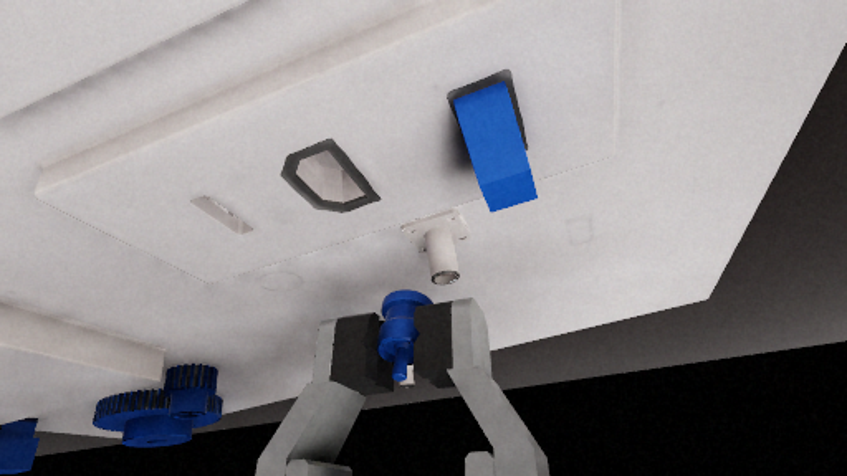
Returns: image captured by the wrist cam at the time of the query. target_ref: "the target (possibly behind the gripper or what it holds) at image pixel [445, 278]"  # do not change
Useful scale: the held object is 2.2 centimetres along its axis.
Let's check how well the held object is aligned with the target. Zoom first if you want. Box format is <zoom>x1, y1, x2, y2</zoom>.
<zoom>310, 210, 510, 410</zoom>
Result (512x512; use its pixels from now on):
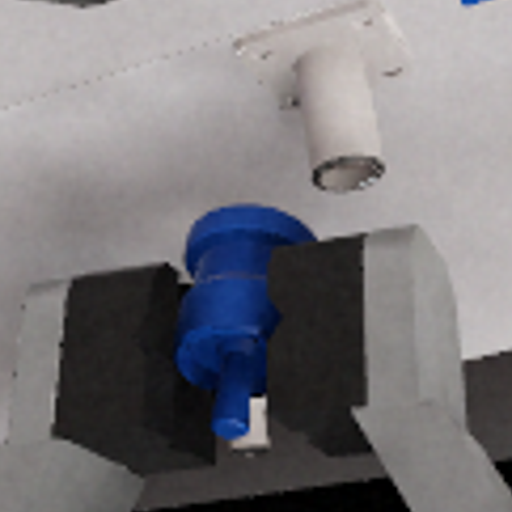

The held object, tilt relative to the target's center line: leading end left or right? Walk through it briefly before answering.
Leading end at (253, 243)
20 mm back along its center line: (232, 411)
If it were straight, that would be at (277, 428)
The difference has a component of 39.6 px left
At about 10.18 px/mm, that's 39.6 / 10.18 = 3.9 mm
Its tail end leans asin(3.9 / 20) = 11° that way, so its leading end points right
Final answer: right

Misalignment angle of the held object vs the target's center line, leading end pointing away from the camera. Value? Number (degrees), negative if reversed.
+15

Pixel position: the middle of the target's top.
(348, 176)

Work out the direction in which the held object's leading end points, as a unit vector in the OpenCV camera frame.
[0.08, -0.71, 0.70]

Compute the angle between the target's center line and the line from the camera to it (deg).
65°

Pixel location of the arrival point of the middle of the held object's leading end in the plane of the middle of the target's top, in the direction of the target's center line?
(246, 189)
